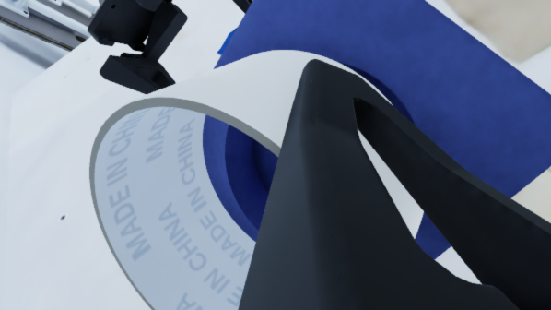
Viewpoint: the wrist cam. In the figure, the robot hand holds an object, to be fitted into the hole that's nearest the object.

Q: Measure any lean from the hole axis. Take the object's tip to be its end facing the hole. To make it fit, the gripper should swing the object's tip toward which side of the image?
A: Left

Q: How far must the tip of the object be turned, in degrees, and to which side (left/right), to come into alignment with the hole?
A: 6.6 degrees, left

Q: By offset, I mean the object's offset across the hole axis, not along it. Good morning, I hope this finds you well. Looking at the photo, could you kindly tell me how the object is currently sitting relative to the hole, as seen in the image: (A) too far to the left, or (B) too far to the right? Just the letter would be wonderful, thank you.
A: B

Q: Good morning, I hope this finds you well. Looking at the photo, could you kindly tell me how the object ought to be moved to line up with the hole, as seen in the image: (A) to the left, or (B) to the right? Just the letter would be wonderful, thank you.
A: A

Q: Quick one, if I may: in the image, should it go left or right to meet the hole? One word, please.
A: left

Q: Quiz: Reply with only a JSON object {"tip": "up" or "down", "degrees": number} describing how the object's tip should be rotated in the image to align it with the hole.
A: {"tip": "down", "degrees": 12.1}

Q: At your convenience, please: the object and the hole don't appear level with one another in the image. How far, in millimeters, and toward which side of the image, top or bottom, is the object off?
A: Toward the top, 4 mm
